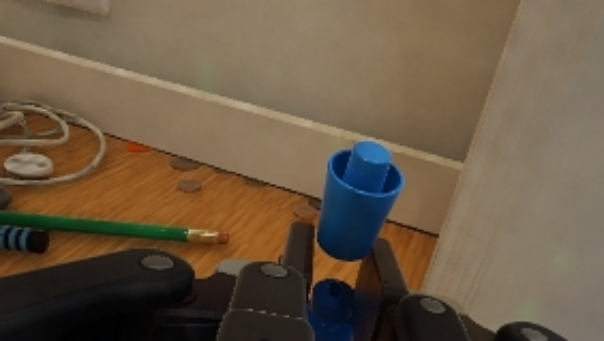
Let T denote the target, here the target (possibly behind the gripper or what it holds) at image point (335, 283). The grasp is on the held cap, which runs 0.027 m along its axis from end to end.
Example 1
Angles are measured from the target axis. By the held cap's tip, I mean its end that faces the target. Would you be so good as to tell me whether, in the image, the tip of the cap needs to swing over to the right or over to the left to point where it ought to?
It needs to swing 5.5° over to the right.
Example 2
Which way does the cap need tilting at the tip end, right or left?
Right
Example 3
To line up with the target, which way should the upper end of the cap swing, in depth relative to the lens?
Away from the lens
